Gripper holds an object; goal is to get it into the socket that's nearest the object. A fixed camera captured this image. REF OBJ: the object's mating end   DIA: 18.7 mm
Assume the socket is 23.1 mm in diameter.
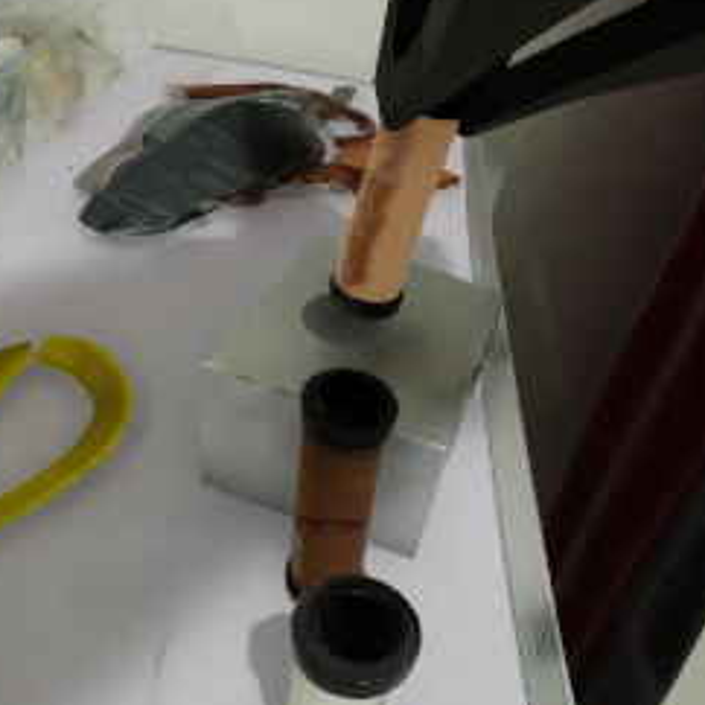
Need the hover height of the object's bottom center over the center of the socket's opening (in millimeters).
4.7 mm
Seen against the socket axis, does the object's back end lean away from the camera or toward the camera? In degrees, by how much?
Away, 2 degrees
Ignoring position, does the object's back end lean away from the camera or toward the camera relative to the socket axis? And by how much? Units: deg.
Away, 2 degrees
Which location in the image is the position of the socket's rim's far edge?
[353, 294]
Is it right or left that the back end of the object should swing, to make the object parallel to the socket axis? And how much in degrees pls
Left, 1 degree
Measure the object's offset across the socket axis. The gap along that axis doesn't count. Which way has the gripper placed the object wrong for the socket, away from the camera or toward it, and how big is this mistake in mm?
Away from the camera, 2.1 mm.
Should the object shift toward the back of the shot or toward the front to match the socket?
Toward the front
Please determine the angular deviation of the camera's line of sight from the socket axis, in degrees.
56 degrees
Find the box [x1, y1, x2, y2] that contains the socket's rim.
[301, 292, 392, 347]
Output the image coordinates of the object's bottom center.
[363, 300]
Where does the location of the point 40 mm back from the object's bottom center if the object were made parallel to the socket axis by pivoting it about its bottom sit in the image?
[401, 149]
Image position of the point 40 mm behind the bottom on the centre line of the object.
[404, 148]
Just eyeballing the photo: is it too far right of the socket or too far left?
It's too far right.
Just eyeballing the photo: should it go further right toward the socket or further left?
It should go further left.
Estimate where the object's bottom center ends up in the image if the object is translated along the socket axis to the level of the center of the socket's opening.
[360, 316]
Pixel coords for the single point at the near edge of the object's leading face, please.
[359, 320]
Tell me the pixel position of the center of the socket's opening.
[347, 319]
